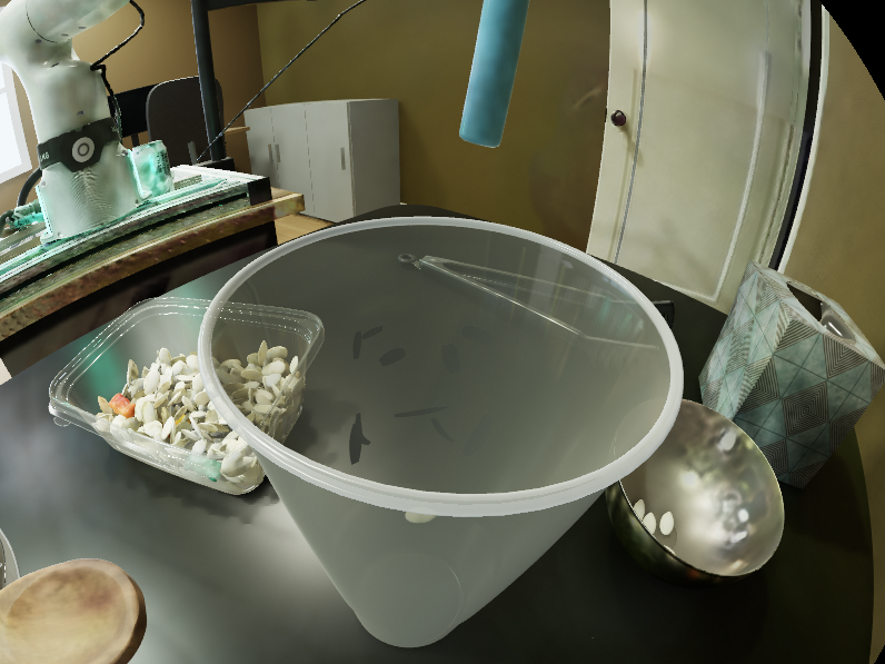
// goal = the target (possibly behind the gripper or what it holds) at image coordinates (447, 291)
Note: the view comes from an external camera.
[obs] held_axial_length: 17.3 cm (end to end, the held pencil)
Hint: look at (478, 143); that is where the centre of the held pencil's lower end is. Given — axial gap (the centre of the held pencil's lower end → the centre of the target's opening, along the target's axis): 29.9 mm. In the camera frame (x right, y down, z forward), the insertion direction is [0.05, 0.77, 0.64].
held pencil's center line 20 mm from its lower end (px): (501, 28)
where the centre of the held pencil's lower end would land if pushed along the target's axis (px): (466, 303)
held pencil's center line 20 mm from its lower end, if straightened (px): (480, 24)
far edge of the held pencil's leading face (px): (478, 141)
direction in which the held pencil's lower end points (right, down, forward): [-0.12, 0.75, 0.65]
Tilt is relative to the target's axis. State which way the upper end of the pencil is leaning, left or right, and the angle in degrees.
Right, 10 degrees
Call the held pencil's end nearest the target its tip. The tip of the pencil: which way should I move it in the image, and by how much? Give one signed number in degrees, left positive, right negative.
-10°
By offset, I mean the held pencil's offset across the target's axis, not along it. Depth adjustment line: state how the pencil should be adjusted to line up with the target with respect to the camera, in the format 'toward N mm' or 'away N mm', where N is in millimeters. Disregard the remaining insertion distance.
away 4.0 mm
